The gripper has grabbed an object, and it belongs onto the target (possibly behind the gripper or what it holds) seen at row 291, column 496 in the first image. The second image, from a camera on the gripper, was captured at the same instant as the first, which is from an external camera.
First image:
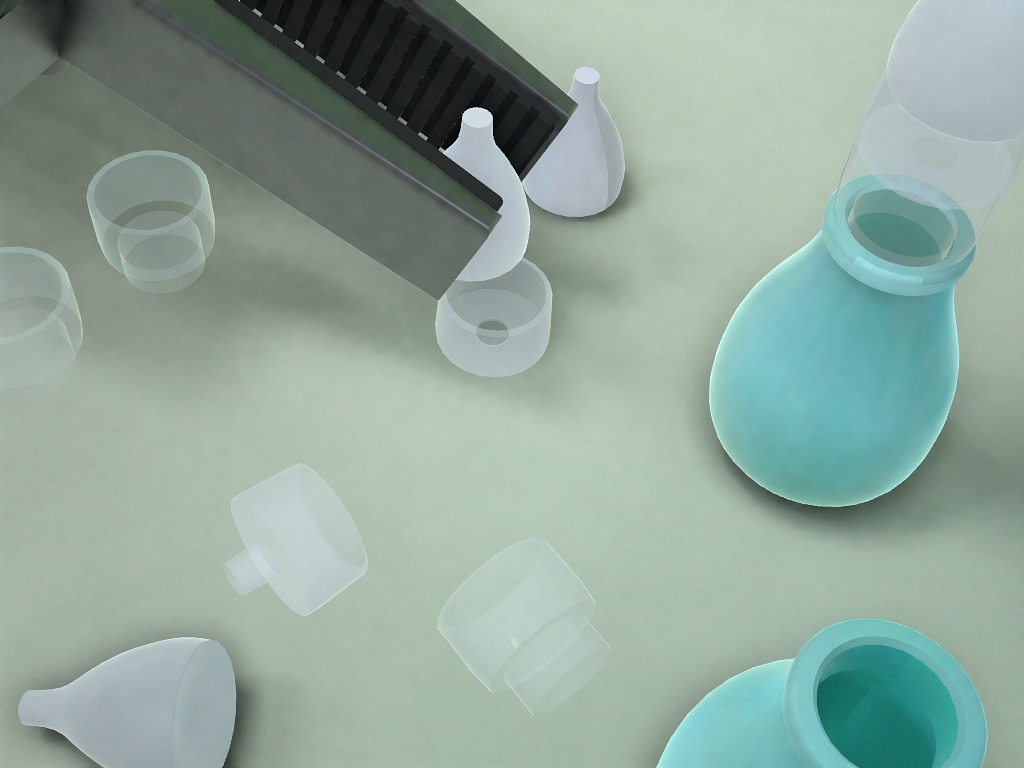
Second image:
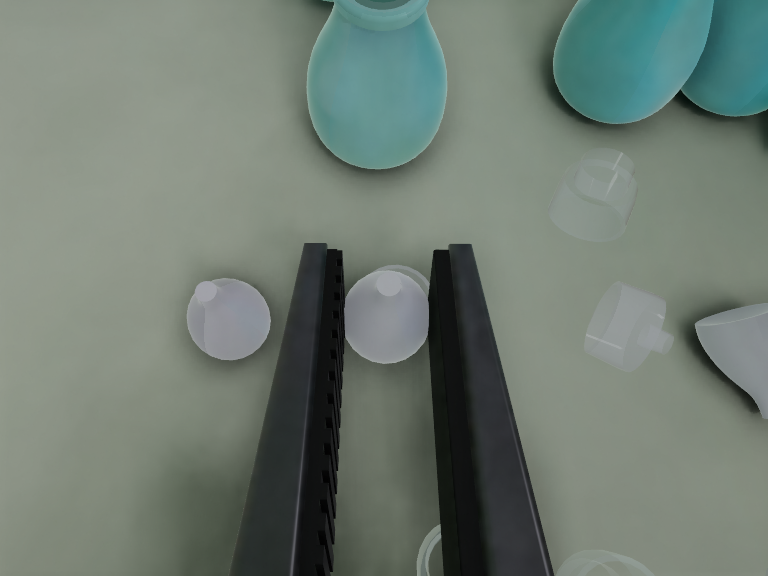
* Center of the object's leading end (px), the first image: (469, 238)
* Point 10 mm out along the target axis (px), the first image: (499, 251)
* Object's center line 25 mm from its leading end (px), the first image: (477, 123)
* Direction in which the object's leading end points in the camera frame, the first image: [-0.08, 0.60, 0.79]
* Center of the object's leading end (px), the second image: (385, 321)
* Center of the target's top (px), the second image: (396, 301)
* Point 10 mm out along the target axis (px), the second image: (398, 288)
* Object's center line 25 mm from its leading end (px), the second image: (389, 285)
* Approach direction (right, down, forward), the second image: [-0.04, 0.32, 0.95]
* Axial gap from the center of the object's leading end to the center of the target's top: 6.9 mm
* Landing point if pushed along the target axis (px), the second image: (384, 328)
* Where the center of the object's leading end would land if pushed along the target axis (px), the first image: (467, 265)

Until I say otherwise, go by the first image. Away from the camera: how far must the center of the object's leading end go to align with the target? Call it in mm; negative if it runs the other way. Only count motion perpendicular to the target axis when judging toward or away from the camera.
-5.2

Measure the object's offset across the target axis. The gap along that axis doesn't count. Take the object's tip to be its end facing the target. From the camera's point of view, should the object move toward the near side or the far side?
Toward the near side.
